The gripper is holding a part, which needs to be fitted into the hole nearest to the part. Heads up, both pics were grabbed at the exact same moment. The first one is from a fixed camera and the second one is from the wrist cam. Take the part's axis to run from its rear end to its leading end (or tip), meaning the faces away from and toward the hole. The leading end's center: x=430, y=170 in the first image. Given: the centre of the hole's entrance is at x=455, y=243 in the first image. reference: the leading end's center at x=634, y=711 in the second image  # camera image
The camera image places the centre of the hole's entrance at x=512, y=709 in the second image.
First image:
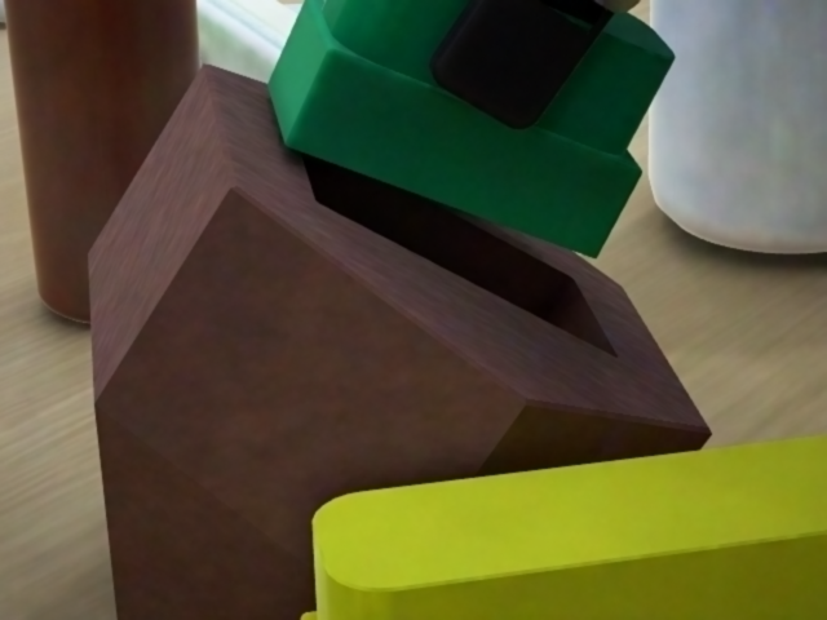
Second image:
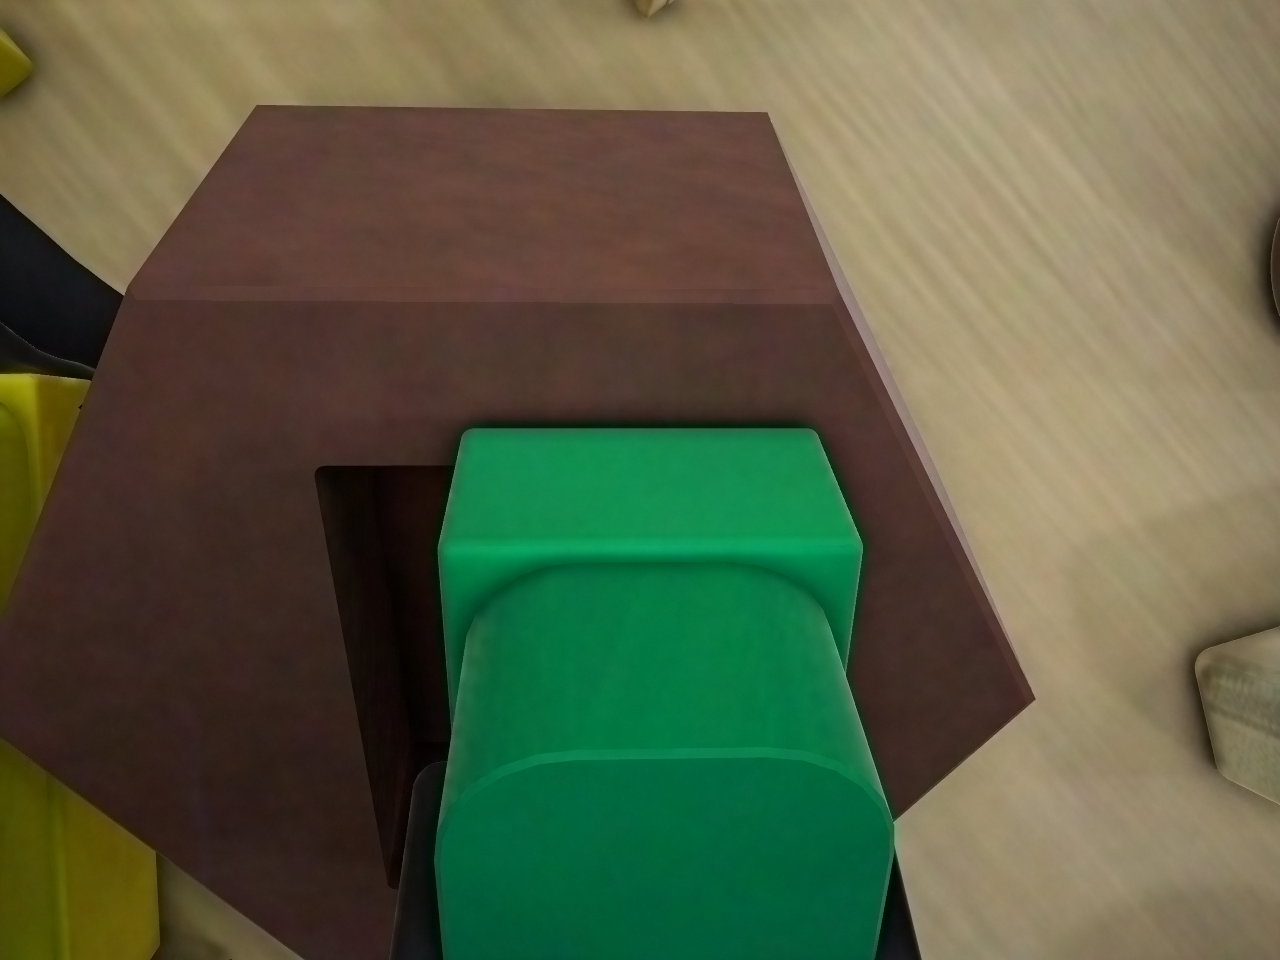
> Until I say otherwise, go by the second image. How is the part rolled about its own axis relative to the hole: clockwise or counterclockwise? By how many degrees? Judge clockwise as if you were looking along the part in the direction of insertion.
0°

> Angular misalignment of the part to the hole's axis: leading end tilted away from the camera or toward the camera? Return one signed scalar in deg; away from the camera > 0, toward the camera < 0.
8

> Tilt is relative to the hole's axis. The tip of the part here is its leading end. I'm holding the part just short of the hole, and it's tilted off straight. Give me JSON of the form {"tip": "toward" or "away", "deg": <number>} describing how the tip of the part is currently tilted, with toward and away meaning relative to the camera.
{"tip": "away", "deg": 8}

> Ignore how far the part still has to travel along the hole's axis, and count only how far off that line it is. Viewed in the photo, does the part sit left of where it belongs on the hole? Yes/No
No

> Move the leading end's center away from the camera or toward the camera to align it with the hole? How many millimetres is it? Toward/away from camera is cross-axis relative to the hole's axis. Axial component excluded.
away, 6.9 mm

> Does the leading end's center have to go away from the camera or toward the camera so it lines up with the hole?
away

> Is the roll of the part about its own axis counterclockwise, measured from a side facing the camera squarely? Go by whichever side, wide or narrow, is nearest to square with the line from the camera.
no

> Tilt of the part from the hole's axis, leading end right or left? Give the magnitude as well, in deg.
0°

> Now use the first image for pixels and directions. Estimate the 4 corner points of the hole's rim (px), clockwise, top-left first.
x=292, y=128, x=573, y=277, x=619, y=359, x=315, y=201

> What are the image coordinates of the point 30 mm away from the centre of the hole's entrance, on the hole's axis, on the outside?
x=547, y=107

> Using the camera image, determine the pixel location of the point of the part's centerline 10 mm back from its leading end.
x=454, y=123

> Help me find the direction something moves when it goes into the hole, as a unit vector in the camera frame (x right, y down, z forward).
[-0.54, 0.79, 0.31]

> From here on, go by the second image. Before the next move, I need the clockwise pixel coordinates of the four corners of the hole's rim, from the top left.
x=312, y=465, x=681, y=464, x=655, y=884, x=388, y=889

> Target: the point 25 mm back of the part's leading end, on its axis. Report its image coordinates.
x=646, y=916

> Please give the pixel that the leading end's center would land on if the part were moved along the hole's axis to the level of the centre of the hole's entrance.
x=632, y=664

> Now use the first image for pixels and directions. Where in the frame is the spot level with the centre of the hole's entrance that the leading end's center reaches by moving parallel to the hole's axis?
x=412, y=198
